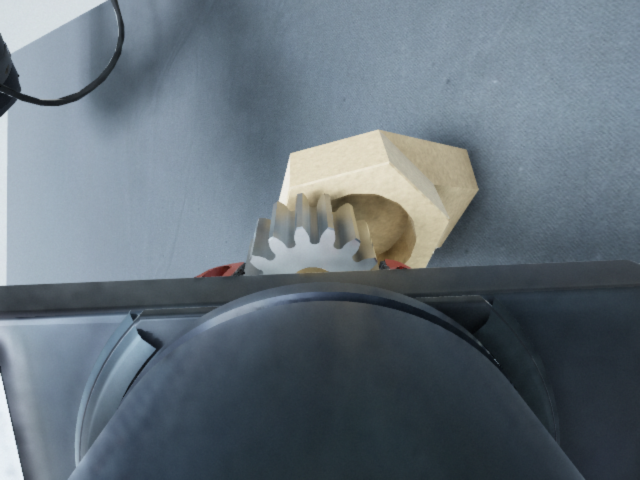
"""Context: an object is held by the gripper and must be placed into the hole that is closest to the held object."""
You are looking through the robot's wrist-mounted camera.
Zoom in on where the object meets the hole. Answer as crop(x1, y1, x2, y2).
crop(100, 0, 490, 390)
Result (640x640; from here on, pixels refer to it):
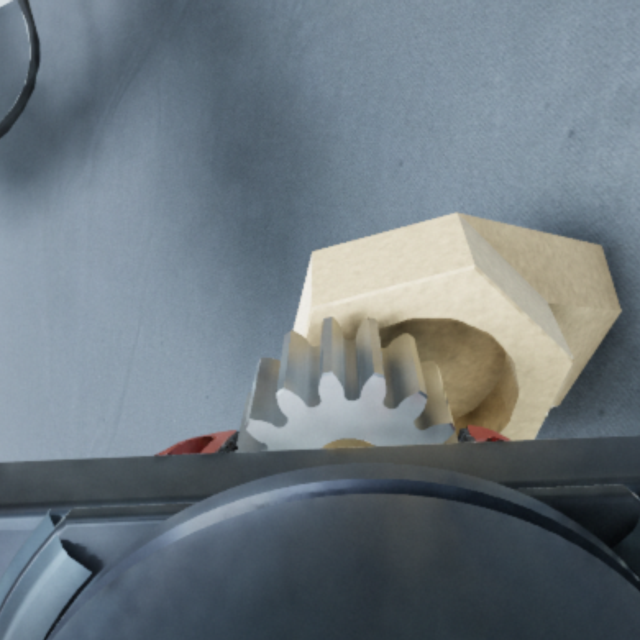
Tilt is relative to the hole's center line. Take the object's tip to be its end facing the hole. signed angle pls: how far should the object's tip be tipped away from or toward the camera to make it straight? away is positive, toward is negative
-8.6°
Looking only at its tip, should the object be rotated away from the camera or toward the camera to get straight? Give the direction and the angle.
Toward the camera, 8.6°
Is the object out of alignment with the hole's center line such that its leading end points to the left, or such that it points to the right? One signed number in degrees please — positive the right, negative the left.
-0.6
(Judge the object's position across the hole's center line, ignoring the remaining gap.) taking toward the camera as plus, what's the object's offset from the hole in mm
+6.3 mm
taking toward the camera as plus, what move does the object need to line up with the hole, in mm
-6.3 mm
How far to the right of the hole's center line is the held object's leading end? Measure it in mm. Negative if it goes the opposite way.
-16.9
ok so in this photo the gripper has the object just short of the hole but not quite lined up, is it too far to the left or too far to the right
too far to the left
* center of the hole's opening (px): (423, 399)
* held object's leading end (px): (346, 406)
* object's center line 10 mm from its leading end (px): (347, 431)
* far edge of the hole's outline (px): (428, 469)
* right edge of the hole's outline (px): (519, 388)
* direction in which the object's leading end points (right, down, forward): [-0.03, -0.48, 0.88]
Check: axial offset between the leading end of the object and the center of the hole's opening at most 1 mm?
no
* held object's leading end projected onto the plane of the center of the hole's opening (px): (346, 384)
